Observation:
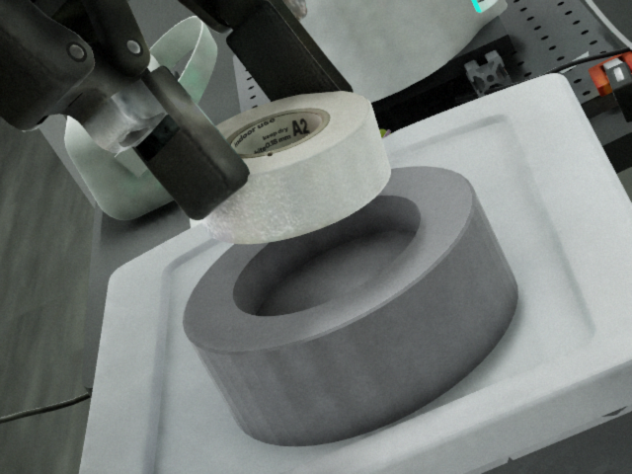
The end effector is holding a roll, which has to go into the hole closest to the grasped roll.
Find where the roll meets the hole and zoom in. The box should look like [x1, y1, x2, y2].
[110, 0, 460, 350]
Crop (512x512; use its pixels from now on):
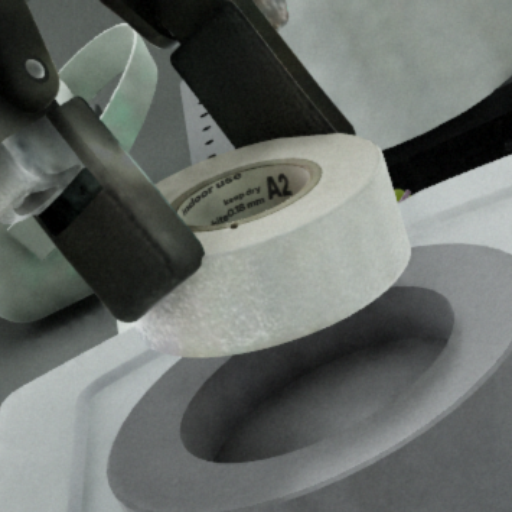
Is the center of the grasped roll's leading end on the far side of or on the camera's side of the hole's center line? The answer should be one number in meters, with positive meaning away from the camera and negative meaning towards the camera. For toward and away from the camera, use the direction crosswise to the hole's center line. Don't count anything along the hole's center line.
+0.001
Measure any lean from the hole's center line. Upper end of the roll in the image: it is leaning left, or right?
right
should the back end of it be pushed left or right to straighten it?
left
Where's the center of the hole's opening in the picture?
(315, 371)
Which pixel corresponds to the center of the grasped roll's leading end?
(273, 288)
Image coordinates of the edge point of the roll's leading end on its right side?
(407, 241)
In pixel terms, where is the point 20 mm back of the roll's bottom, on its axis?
(242, 193)
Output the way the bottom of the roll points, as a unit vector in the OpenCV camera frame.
[0.29, 0.87, 0.39]
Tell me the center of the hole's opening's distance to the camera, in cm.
46.7 cm
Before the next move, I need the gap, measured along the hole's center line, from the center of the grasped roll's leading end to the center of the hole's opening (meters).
0.019 m
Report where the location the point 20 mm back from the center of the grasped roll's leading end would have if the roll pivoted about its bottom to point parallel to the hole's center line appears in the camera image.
(228, 200)
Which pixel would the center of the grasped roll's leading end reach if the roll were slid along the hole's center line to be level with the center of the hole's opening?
(315, 369)
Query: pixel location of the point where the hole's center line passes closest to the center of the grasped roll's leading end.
(273, 290)
